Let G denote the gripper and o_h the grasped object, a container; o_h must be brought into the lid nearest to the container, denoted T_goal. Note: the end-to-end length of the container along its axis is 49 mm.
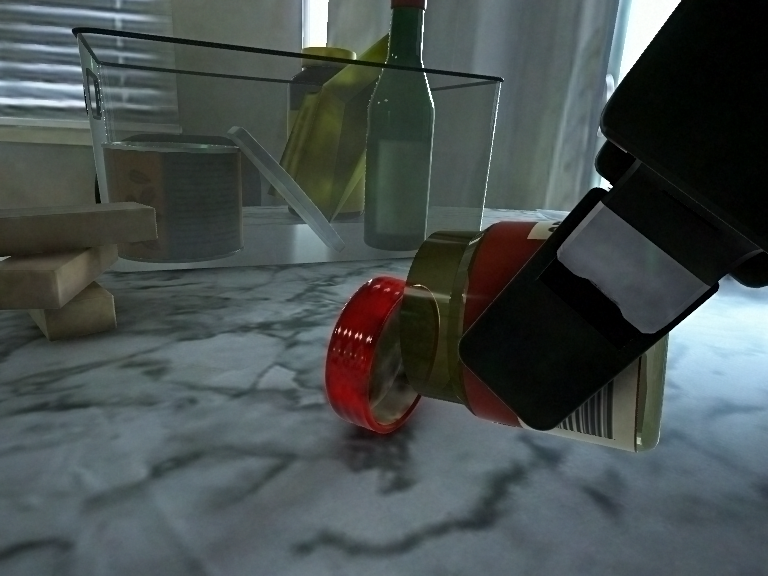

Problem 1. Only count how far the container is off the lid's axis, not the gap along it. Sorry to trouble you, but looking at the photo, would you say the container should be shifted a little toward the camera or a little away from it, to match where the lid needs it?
away
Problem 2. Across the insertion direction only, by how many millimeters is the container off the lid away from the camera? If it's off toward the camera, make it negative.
-19.4 mm
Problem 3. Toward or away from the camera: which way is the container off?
Toward the camera
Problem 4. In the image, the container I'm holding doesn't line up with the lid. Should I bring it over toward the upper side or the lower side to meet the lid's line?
lower
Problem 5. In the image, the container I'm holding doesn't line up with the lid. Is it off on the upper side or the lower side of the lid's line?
upper
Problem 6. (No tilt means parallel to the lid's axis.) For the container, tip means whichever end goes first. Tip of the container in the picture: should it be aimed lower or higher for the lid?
higher
